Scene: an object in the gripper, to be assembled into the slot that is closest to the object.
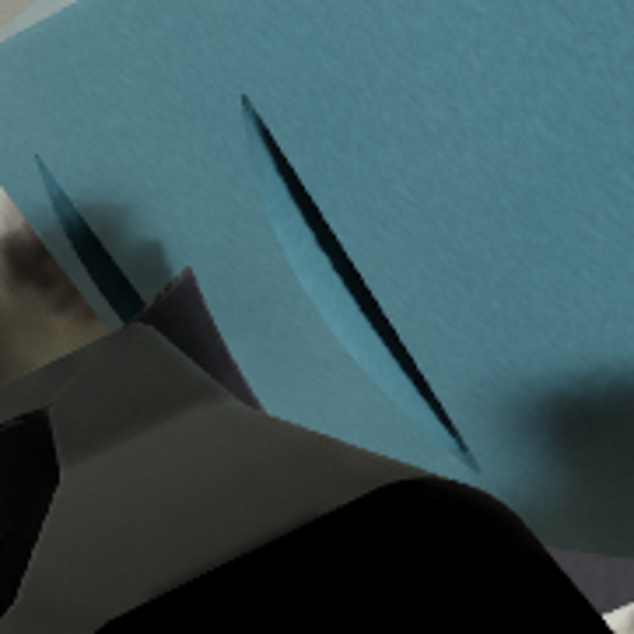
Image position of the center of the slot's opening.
(347, 308)

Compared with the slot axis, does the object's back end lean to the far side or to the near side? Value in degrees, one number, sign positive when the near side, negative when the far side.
-6

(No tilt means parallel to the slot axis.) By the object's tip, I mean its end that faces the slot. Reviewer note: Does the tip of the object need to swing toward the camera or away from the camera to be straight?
The tip needs to swing 6° away from the camera.

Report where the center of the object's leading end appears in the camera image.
(307, 451)

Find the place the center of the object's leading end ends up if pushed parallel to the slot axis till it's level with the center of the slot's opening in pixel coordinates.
(373, 363)

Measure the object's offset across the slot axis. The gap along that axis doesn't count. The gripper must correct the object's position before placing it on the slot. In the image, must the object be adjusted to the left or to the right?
To the left

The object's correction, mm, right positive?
-5.7 mm

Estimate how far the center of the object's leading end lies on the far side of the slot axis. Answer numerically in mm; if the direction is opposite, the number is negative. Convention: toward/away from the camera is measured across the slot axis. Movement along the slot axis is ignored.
5.8

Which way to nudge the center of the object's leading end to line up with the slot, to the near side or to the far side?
Near side

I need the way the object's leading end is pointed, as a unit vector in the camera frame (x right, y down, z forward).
[0.66, -0.61, 0.44]

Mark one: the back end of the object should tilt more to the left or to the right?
right

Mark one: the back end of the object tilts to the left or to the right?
left
